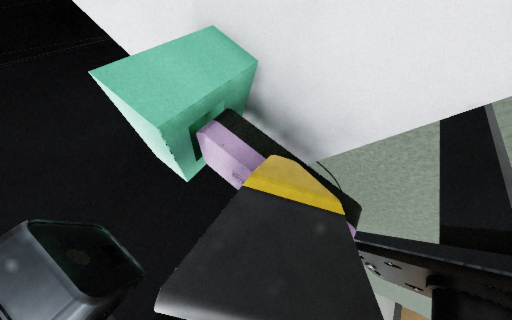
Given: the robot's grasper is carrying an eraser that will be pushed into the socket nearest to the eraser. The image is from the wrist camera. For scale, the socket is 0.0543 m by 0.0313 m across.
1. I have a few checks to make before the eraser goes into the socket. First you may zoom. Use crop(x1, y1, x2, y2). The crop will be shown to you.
crop(160, 50, 310, 200)
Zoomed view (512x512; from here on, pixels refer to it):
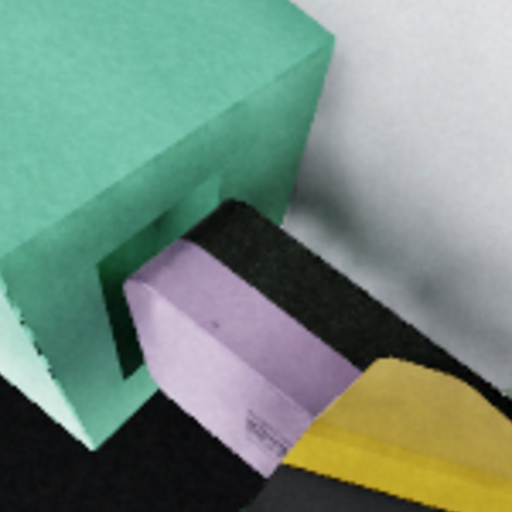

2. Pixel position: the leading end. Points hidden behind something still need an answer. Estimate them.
(178, 292)

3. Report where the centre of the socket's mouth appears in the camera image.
(165, 291)

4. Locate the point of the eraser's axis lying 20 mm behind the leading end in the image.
(245, 345)

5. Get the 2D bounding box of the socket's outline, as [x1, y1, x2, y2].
[95, 169, 221, 382]

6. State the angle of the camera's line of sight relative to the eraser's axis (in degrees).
63.7

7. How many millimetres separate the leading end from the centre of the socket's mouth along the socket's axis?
2.4 mm

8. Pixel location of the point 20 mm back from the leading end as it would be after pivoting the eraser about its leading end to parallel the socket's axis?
(246, 348)

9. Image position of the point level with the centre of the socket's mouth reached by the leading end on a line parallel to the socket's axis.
(170, 286)

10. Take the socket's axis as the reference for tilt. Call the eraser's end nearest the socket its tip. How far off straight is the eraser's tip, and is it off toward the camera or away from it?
6.2°, away from the camera

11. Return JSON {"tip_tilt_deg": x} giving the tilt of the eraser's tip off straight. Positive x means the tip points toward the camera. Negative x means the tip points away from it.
{"tip_tilt_deg": -6.2}

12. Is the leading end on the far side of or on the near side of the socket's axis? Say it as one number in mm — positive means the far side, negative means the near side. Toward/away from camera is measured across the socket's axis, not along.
0.0

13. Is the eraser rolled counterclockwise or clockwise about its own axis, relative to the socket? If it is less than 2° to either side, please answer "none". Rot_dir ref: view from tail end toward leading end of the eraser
none

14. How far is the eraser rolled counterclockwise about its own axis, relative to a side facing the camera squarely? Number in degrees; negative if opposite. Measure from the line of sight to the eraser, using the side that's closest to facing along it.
-23.7

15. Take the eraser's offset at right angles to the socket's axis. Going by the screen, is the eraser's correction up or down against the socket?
The correction is down on the screen.

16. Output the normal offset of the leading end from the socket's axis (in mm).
1.6
